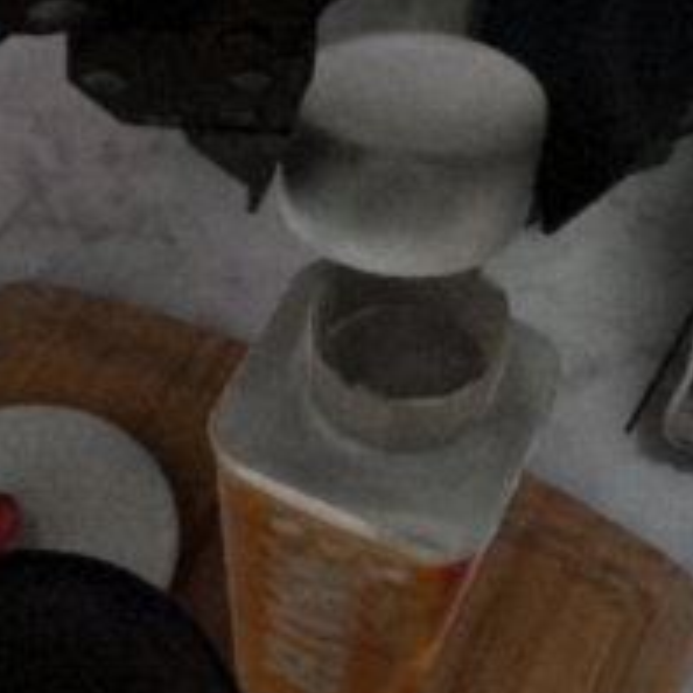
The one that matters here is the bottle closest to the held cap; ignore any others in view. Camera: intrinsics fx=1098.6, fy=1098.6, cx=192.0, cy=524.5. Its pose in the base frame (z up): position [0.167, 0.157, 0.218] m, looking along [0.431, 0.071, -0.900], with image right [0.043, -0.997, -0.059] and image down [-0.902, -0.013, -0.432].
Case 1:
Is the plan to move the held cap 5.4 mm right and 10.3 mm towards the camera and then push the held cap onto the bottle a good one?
No. Swing the held cap's top 14° towards the camera, pivoting on its lower end. Then make that move, and slide it straight on.
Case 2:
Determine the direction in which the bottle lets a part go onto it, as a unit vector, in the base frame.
[0.00, 0.00, -1.00]
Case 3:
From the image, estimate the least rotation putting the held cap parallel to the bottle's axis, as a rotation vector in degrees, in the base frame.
[-2, -14, 0]
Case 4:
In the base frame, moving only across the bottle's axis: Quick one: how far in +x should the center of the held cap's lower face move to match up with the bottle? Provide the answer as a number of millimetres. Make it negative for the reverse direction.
-11.1
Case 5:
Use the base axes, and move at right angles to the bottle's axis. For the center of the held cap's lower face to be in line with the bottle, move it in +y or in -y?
-y
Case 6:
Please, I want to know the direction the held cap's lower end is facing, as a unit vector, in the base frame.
[-0.24, 0.04, -0.97]
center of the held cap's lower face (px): (400, 204)
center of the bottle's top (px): (410, 321)
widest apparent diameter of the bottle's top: 205 px
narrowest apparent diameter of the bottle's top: 164 px
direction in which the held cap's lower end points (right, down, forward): [0.00, 0.64, 0.77]
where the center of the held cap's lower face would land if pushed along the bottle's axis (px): (389, 272)
